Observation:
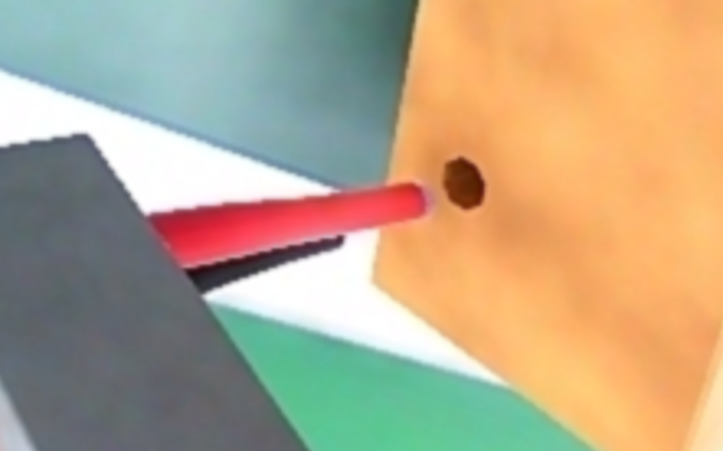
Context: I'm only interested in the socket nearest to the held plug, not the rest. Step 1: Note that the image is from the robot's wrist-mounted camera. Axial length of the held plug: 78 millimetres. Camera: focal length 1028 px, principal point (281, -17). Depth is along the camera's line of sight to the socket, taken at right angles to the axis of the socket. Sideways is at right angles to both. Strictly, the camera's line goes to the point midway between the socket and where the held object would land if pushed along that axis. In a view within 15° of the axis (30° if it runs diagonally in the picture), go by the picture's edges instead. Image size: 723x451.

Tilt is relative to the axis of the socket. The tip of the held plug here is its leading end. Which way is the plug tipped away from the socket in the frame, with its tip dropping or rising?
dropping
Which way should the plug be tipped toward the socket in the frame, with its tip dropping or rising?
rising
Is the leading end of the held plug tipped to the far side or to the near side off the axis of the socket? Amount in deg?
Far side, 4 deg
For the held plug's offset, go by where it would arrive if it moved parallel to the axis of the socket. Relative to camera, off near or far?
Far
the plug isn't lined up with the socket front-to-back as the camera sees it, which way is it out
back, away from the camera
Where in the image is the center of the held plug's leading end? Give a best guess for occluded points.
(427, 197)
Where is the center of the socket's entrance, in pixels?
(463, 183)
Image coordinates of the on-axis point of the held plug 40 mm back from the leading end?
(194, 250)
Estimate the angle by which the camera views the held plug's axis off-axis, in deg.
42 deg
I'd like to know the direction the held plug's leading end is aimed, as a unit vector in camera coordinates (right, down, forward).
[0.75, -0.01, 0.67]
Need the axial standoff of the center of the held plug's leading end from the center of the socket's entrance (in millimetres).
1.6 mm
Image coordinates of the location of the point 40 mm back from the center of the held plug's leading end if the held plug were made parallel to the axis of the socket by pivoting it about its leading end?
(195, 299)
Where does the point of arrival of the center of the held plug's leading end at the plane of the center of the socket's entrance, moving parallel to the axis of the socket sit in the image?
(434, 194)
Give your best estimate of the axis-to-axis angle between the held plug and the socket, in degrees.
8 deg
